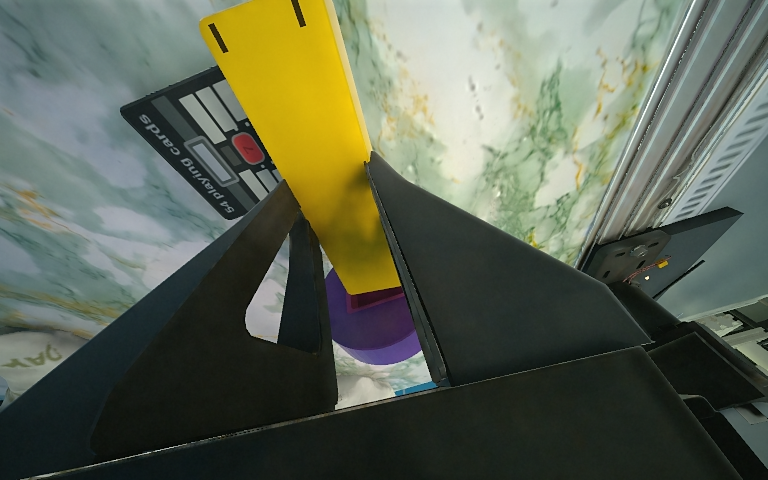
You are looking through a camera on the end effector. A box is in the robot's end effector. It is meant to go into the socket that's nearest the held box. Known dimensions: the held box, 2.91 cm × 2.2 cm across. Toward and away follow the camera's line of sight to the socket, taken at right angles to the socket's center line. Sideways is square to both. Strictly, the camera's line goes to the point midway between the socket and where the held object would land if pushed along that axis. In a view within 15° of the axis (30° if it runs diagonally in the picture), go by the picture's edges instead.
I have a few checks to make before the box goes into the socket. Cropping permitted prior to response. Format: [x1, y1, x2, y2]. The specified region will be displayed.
[170, 40, 510, 380]
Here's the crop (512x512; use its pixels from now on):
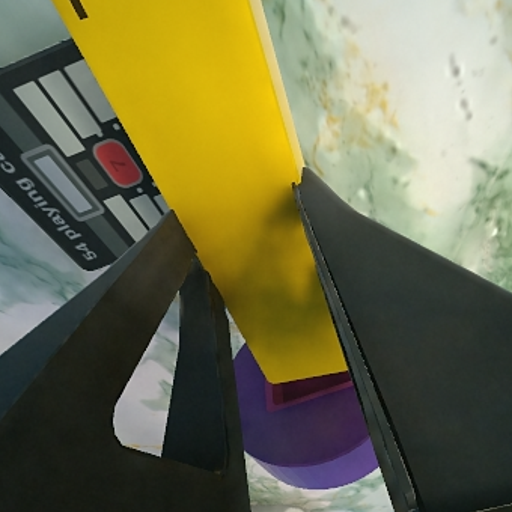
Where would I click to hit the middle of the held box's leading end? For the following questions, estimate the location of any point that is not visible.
(310, 353)
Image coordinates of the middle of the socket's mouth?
(309, 366)
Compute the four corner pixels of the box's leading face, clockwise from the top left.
(273, 338), (346, 324), (353, 371), (269, 386)
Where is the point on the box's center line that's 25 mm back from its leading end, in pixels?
(290, 302)
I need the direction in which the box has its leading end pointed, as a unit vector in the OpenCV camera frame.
[0.23, 0.73, 0.64]
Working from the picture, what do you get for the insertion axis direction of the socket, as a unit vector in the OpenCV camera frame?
[0.30, 0.69, 0.66]
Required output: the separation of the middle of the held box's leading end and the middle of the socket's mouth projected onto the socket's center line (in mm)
13
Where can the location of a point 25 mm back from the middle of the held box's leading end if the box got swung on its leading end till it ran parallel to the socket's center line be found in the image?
(284, 305)
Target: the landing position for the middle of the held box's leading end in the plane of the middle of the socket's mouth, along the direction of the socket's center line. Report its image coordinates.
(321, 374)
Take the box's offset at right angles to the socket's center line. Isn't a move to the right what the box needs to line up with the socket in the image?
No
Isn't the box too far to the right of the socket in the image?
Yes
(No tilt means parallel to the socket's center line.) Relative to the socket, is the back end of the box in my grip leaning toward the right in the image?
Yes
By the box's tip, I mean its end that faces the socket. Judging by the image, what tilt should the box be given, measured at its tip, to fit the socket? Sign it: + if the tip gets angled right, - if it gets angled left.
5°
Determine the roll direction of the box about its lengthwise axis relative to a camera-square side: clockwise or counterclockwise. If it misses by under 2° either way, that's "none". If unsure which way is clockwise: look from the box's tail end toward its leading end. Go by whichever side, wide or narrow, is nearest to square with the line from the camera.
clockwise
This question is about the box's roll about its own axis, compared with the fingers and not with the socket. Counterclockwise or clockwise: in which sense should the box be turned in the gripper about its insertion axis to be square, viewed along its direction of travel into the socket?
Counterclockwise
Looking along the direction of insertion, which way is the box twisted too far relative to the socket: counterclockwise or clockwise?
clockwise
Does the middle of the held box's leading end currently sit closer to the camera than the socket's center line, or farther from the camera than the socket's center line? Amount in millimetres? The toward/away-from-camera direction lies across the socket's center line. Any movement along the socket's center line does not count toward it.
6 mm closer
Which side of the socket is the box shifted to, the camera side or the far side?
The camera side, 6 mm.
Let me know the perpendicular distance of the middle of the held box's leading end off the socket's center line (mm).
7
